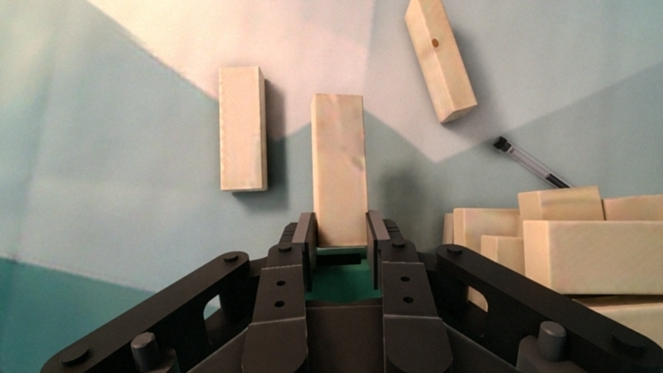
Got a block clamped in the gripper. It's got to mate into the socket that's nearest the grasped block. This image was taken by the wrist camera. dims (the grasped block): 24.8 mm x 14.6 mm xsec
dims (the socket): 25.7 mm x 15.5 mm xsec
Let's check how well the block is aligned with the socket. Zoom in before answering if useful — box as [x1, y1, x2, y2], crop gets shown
[220, 10, 520, 310]
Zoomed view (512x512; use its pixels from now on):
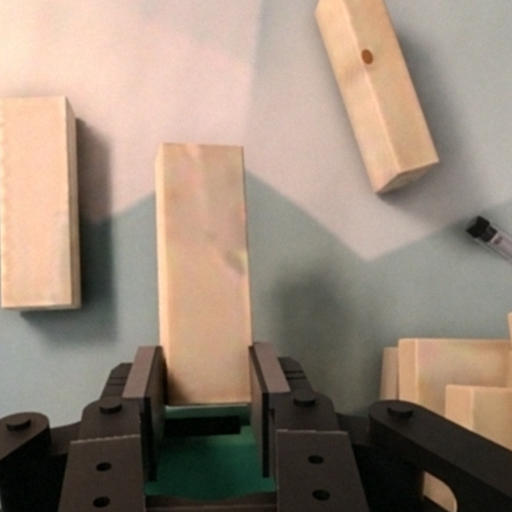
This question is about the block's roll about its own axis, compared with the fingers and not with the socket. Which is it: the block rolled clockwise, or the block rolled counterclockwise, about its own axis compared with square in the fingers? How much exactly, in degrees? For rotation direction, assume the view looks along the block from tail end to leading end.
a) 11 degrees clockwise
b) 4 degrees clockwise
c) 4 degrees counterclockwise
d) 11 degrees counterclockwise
d
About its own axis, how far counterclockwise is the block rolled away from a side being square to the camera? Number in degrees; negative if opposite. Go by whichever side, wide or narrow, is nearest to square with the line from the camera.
11
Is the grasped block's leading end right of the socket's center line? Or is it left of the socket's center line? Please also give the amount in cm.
0.36 cm right
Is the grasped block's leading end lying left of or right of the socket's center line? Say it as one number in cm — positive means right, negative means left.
0.36
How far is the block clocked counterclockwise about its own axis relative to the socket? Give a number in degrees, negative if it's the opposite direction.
11
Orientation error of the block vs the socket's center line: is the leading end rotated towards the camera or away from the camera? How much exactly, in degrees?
14 degrees towards
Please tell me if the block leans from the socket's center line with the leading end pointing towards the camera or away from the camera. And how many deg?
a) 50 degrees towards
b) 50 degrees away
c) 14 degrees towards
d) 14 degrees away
c
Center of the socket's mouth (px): (196, 426)
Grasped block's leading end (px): (207, 403)
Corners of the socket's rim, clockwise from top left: (153, 419), (238, 415), (243, 434), (149, 438)
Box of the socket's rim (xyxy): [149, 415, 243, 438]
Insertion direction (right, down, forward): [0.04, 0.99, 0.12]
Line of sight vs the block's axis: 87 degrees
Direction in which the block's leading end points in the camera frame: [0.04, 0.99, -0.13]
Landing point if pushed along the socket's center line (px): (208, 425)
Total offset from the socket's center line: 0.36 cm
